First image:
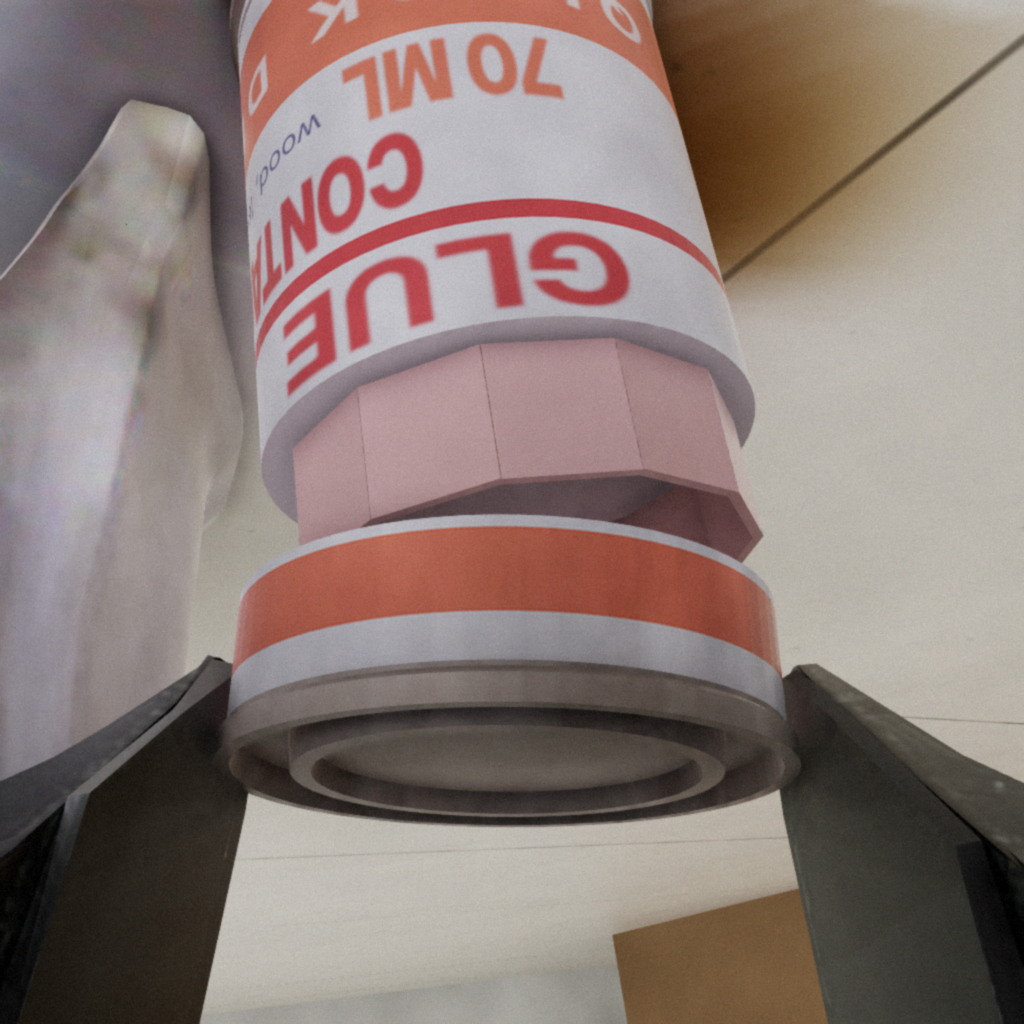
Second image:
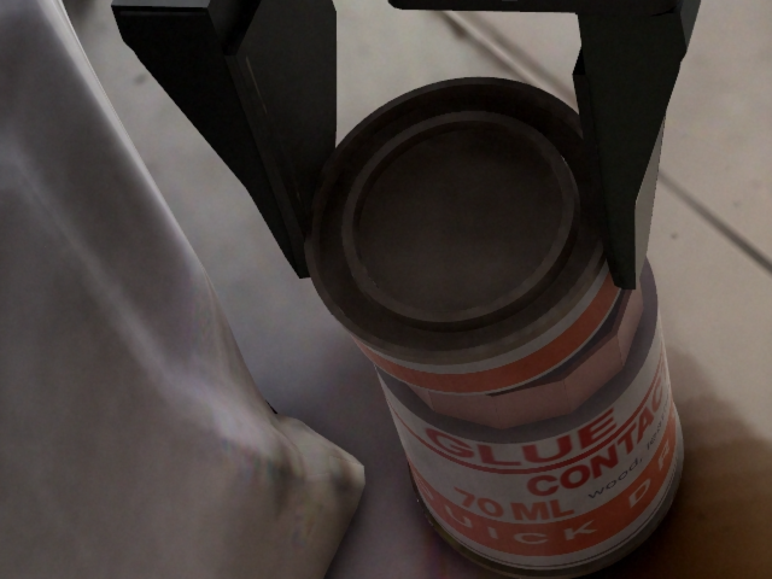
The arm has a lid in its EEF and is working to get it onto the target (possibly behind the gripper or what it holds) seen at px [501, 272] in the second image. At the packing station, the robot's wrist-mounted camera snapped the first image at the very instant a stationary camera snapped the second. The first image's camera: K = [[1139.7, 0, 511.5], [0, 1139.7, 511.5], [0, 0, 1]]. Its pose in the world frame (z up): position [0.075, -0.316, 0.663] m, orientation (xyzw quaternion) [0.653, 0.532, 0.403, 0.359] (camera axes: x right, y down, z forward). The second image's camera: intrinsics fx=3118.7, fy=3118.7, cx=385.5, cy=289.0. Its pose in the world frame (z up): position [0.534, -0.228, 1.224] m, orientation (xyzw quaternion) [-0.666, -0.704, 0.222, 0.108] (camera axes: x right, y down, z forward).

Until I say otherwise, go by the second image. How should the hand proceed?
Swing the lid's back end 8 deg right and 3 deg toward the camera, pivoting on its leading end. Shift the lid 4 mm right and 2 mm toward the camera. Then guide it straight on.
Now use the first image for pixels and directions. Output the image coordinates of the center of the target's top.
(532, 579)
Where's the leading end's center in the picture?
(508, 623)
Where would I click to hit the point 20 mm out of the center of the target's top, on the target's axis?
(556, 726)
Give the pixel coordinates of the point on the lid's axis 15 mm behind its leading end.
(508, 738)
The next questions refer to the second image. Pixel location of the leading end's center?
(480, 258)
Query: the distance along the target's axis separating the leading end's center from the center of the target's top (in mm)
6
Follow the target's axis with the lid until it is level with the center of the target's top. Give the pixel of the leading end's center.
(483, 270)
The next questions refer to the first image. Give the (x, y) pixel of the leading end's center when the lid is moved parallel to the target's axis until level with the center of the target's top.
(502, 582)
